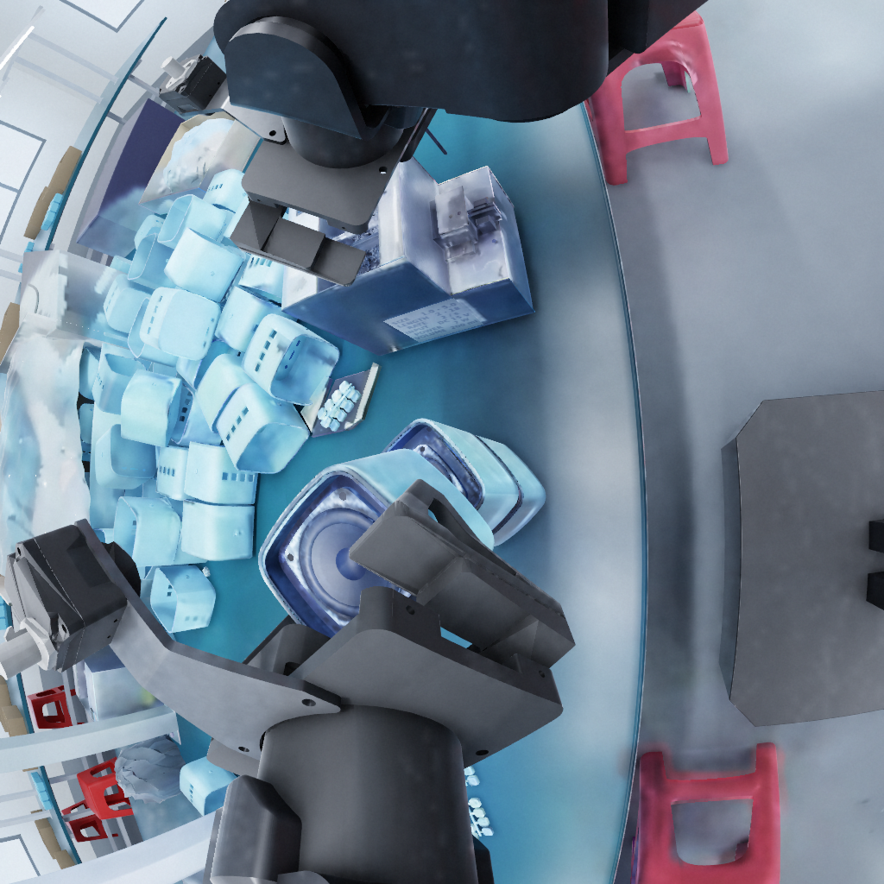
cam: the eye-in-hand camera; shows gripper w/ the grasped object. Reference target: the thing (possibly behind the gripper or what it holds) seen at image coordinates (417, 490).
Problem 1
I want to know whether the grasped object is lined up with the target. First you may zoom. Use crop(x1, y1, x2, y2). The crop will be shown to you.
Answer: crop(280, 380, 640, 740)
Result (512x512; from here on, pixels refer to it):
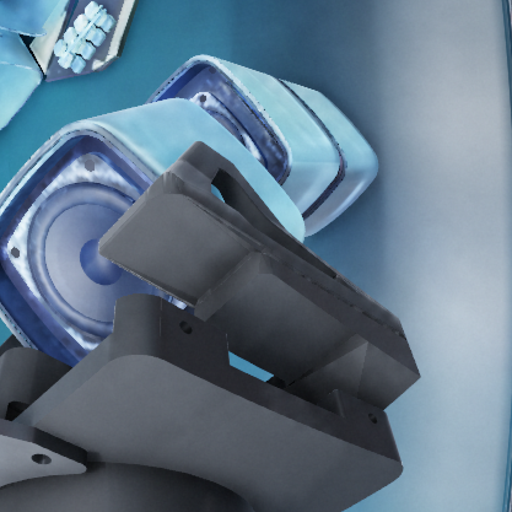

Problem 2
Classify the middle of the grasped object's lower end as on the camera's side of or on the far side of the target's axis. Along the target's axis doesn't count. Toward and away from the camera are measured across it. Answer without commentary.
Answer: camera's side

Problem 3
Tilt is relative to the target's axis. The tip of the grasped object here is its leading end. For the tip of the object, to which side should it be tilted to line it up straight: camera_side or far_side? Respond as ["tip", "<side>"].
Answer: ["tip", "camera_side"]

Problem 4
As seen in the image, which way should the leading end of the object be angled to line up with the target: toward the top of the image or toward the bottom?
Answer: bottom

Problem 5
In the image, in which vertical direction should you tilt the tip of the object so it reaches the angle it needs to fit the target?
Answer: Down
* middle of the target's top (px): (196, 157)
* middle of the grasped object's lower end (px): (182, 221)
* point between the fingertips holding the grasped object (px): (134, 234)
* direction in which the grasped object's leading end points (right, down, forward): [0.31, -0.08, 0.95]
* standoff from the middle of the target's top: 44.2 mm
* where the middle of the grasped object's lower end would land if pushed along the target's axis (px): (238, 214)
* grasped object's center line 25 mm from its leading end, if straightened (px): (142, 226)
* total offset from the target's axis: 31.8 mm
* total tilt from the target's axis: 15 degrees
